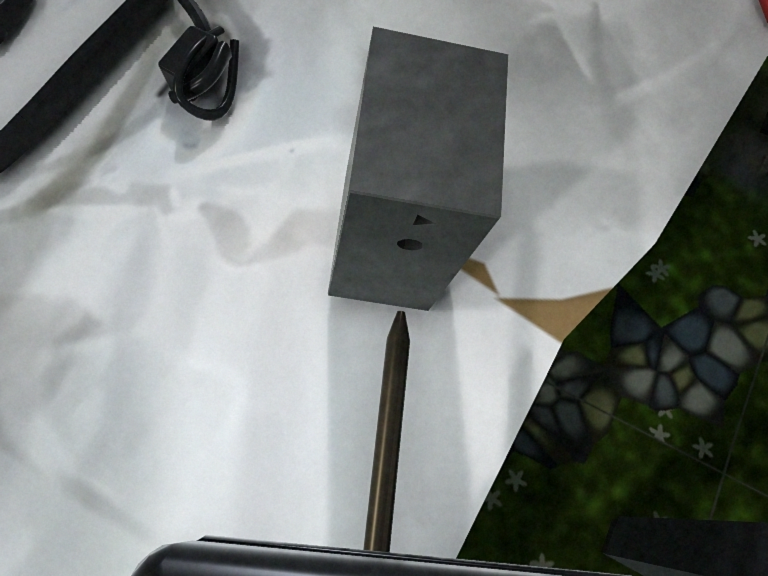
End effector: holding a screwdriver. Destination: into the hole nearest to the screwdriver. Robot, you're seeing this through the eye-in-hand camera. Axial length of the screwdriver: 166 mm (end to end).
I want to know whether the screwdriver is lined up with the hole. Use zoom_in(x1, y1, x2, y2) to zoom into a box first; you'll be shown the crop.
zoom_in(250, 180, 510, 440)
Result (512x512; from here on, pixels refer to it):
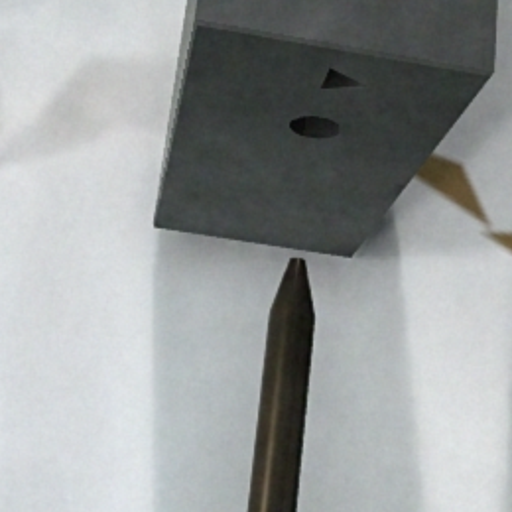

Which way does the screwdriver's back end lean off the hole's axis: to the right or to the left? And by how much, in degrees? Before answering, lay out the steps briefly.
Leading end at [297, 259]
20 mm back along its center line: [280, 423]
If it were straight, that would be at [280, 422]
The difference has a component of 0.4 px to the right
At about 8.58 px/mm, that's 0.4 / 8.58 = 0.0 mm
Its back end leans asin(0.0 / 20) = 0° that way
So: 0 degrees
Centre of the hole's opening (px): [315, 127]
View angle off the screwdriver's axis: 75 degrees
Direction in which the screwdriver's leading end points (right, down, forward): [0.11, -0.95, 0.30]
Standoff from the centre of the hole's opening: 16.9 mm
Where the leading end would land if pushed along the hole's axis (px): [310, 134]
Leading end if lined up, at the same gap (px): [302, 254]
